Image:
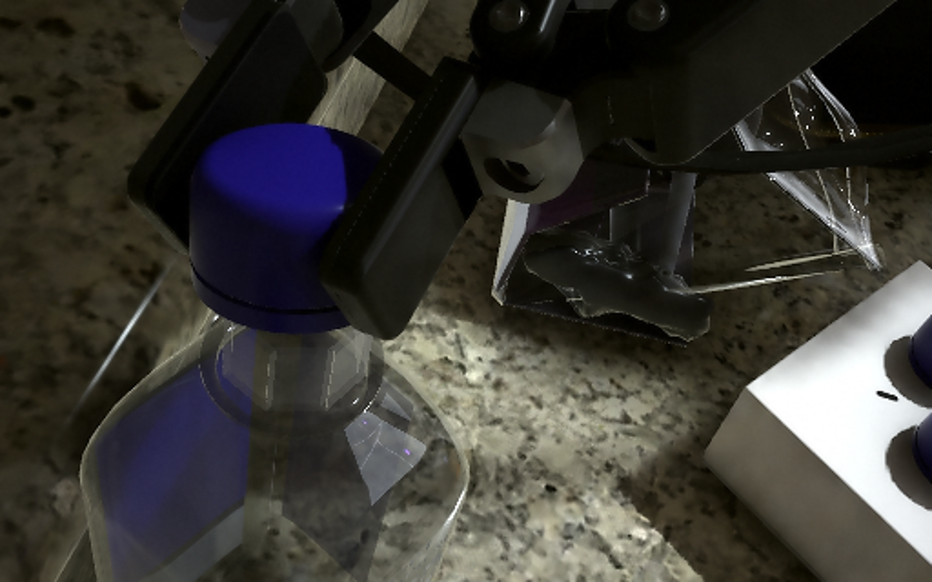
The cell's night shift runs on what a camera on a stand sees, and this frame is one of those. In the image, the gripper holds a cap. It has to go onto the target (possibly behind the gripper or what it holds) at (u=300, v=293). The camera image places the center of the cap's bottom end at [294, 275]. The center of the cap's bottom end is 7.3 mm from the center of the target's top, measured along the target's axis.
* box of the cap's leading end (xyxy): [191, 225, 393, 334]
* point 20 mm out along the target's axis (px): [309, 209]
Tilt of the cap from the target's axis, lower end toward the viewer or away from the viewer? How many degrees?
18° toward
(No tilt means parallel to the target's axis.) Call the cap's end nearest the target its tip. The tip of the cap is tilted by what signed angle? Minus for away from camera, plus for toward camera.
+18°
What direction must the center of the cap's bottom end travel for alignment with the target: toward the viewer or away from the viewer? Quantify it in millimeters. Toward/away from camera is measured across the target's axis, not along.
2.5 mm away
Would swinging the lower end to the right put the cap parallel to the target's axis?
no
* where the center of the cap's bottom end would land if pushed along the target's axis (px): [291, 304]
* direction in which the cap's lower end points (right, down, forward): [-0.11, 0.83, 0.54]
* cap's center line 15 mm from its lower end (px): [296, 189]
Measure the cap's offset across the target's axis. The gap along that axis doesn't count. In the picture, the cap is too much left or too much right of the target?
Too much left
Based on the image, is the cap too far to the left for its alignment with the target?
Yes
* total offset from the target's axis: 2.8 mm
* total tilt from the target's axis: 18°
